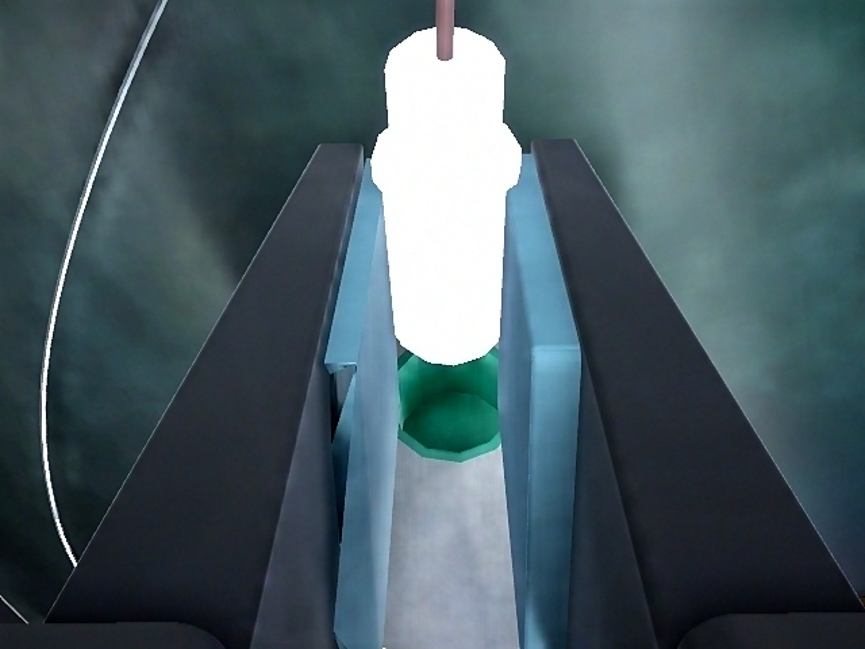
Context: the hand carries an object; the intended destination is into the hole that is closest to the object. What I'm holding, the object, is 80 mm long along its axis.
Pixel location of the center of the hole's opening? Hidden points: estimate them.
(452, 395)
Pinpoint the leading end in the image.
(449, 332)
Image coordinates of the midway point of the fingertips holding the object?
(449, 288)
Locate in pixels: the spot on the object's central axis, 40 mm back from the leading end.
(443, 4)
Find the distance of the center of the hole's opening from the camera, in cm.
11.2 cm
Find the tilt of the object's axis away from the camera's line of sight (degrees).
38°
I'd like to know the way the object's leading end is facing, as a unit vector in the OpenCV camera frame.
[0.03, 0.63, 0.78]
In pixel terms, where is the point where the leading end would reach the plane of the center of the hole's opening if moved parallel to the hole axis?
(451, 367)
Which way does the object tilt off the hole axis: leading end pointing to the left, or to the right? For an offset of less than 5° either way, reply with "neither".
neither
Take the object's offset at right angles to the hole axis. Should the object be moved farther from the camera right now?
No
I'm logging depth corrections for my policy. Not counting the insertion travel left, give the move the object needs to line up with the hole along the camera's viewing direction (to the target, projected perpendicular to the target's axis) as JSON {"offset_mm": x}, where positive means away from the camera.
{"offset_mm": -3.5}
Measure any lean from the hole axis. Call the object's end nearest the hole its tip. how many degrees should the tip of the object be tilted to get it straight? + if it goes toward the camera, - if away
-9°
